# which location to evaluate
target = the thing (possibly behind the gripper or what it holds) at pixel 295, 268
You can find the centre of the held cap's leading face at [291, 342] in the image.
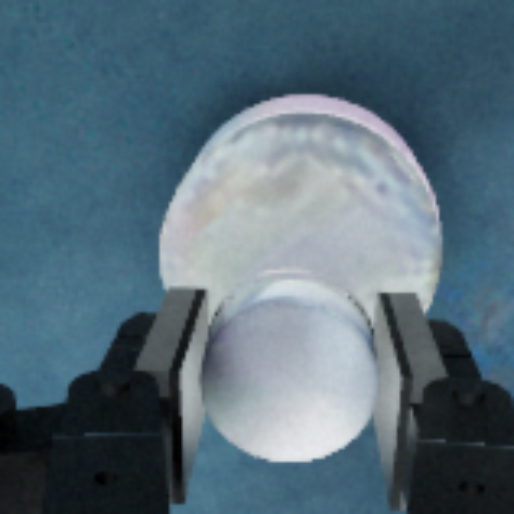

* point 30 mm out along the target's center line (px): [293, 333]
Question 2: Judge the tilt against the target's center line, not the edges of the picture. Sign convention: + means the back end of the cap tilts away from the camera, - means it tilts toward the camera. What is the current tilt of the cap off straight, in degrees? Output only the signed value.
-5
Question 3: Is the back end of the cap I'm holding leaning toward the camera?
Yes.
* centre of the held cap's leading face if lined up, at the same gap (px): [293, 322]
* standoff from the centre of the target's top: 25.5 mm
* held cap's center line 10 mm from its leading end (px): [290, 364]
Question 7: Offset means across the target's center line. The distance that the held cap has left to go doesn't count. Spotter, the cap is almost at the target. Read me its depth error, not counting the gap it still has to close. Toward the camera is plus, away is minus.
-4.2 mm
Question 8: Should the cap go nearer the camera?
Yes
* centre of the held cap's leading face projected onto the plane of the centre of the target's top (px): [293, 286]
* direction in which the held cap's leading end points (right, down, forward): [0.04, -0.28, 0.96]
